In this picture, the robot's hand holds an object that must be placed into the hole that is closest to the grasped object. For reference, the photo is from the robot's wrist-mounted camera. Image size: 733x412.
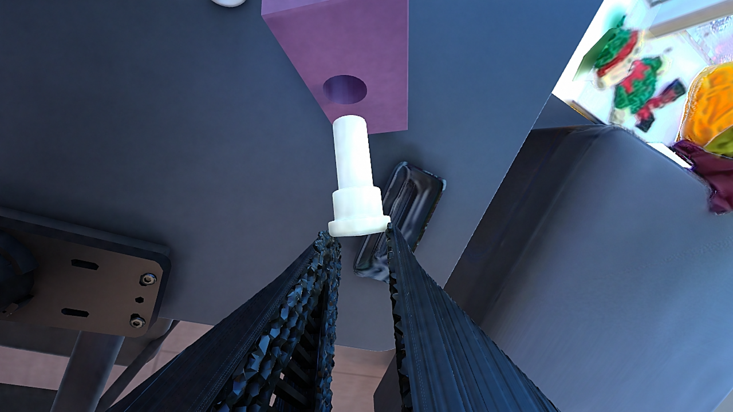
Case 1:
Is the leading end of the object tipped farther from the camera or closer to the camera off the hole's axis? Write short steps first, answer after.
If it were straight, the object would be seen about 61° from end-on
It's seen about 62° from end-on
Its tail end leans 62 - 61 = 1° farther from the camera, so its leading end points closer to the camera
Answer: closer
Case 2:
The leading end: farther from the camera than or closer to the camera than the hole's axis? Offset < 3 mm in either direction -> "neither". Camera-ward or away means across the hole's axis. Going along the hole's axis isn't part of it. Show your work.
Leading end at (349, 122), hole at (345, 91)
Gap along the axis ≈ 17.5 mm
Pushed straight in, it lands at (348, 88)
Its miss has a component of 3.1 px closer to the camera
Scale that way ≈ 1.42 px/mm
Offset = 3.1 / 1.42 = 2.2 mm
Answer: neither
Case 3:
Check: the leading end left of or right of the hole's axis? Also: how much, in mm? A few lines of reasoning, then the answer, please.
Leading end at (349, 122), hole at (345, 91)
Gap along the axis ≈ 17.5 mm
Pushed straight in, it lands at (348, 88)
Its miss has a component of 3.6 px right
Scale that way ≈ 2.12 px/mm
Offset = 3.6 / 2.12 = 1.7 mm
Answer: 1.7 mm right
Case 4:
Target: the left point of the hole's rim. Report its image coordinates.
(322, 90)
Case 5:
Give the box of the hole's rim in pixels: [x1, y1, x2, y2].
[322, 75, 367, 104]
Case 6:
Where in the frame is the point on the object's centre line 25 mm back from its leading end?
(354, 176)
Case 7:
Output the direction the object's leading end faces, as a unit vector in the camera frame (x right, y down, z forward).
[-0.11, -0.99, 0.12]
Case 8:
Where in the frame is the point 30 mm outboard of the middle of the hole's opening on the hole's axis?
(346, 150)
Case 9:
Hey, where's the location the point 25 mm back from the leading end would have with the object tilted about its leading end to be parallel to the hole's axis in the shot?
(350, 175)
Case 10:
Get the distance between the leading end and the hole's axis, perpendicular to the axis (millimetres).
2.7
